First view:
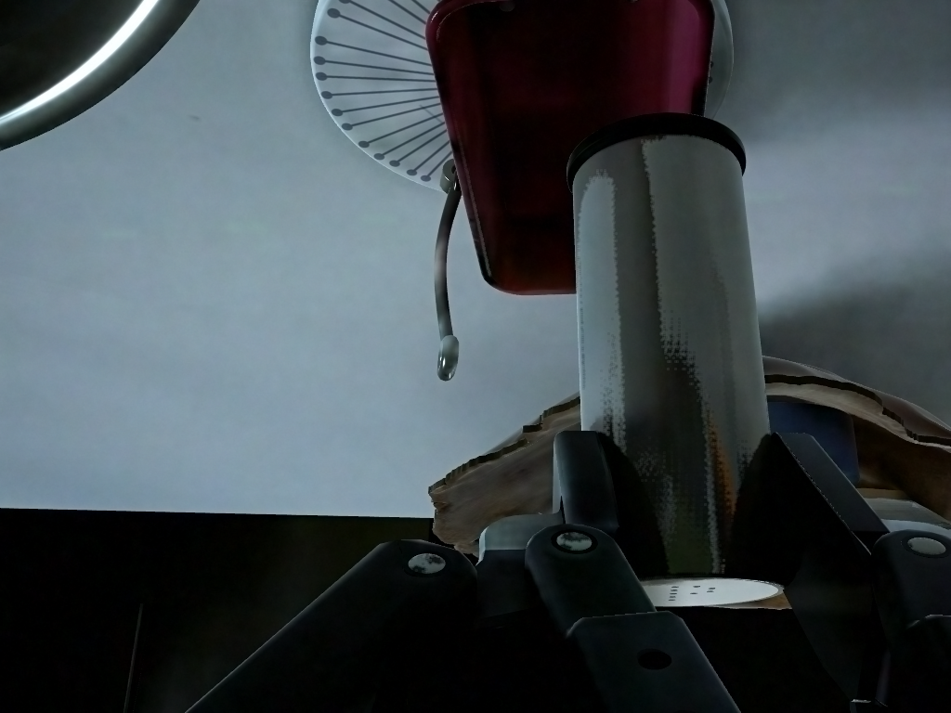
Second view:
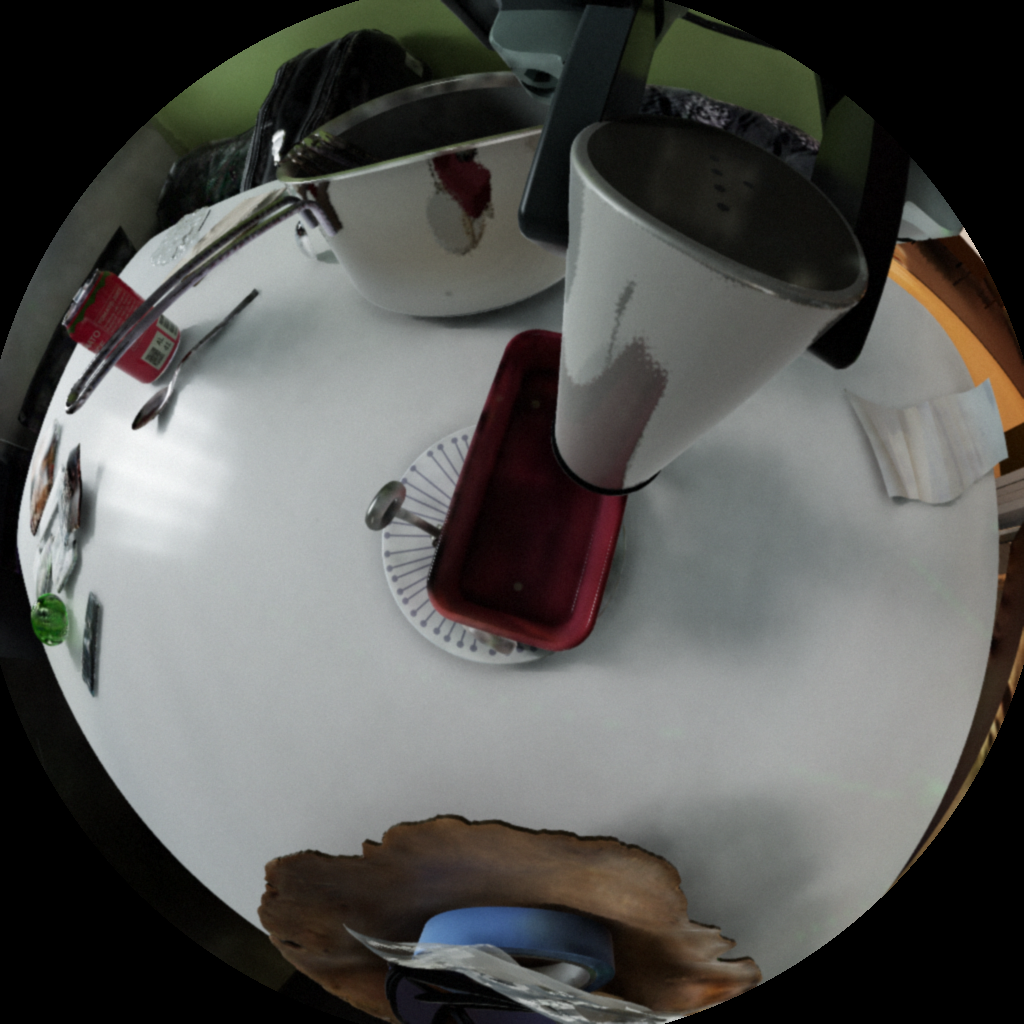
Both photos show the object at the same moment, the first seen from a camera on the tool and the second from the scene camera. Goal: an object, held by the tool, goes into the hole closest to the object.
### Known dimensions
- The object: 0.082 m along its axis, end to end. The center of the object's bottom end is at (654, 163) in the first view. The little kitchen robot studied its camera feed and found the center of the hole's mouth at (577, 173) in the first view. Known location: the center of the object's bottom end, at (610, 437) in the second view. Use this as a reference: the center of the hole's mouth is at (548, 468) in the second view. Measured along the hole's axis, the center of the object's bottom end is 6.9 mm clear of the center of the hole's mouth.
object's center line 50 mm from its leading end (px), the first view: (672, 407)
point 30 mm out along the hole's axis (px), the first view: (576, 298)
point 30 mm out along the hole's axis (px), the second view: (547, 424)
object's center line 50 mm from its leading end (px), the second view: (660, 341)
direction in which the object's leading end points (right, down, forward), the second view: [0.08, 0.12, 0.99]
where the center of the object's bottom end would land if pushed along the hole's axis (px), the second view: (606, 446)
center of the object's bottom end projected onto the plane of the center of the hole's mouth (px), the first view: (653, 135)
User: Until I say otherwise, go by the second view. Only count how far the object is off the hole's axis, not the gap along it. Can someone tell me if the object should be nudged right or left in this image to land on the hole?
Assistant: It should be nudged left.
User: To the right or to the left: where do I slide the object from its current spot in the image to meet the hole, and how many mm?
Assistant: To the left, 15.8 mm
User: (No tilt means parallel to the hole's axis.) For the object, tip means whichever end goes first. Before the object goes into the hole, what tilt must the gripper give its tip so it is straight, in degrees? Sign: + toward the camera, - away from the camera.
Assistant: +4.4°
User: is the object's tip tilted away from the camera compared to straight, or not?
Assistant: yes
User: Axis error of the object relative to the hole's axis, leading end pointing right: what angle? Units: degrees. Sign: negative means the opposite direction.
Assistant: -1.8
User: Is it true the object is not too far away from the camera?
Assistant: No
